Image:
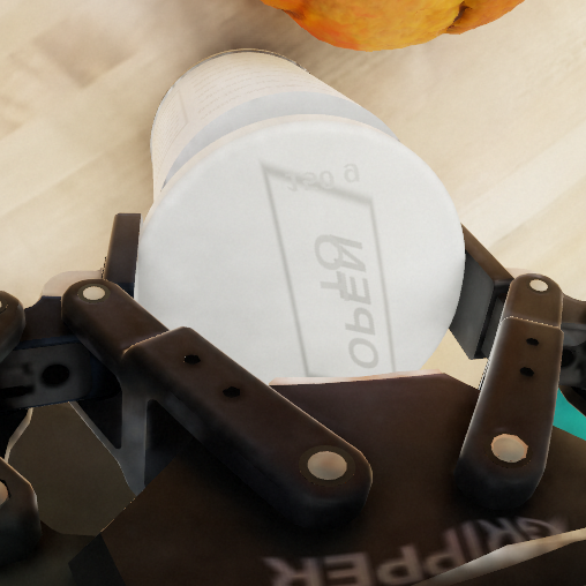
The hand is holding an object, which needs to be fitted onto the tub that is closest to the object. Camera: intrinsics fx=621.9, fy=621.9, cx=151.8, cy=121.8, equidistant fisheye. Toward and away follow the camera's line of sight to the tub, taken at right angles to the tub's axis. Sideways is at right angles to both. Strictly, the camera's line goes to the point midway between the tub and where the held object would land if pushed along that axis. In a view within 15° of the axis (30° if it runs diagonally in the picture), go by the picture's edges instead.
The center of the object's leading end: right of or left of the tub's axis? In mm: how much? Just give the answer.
4.2 mm left
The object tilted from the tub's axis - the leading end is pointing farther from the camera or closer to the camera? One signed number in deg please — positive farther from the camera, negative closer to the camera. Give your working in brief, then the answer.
If it were straight, the object would be seen about 30° from end-on
It's seen about 27° from end-on
Its rear end leans 30 - 27 = 3° closer to the camera, so its leading end points farther from the camera
Answer: +3
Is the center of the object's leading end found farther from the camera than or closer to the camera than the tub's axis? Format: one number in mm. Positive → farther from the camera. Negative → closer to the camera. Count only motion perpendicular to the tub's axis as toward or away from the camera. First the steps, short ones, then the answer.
Leading end at (300, 278), tub at (293, 227)
Gap along the axis ≈ 20.5 mm
Pushed straight on, it lands at (283, 243)
Its miss has a component of 9.8 px farther from the camera
Scale that way ≈ 3.32 px/mm
Offset = 9.8 / 3.32 = 3.0 mm
Answer: +3.0
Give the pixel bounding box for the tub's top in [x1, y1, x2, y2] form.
[156, 92, 420, 342]
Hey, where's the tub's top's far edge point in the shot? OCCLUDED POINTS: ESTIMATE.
(343, 327)
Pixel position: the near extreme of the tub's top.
(230, 107)
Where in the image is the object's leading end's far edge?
(358, 393)
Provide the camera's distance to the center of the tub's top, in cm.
16.7 cm
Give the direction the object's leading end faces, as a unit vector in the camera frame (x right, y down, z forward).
[0.03, -0.17, 0.98]
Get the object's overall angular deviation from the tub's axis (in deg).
3
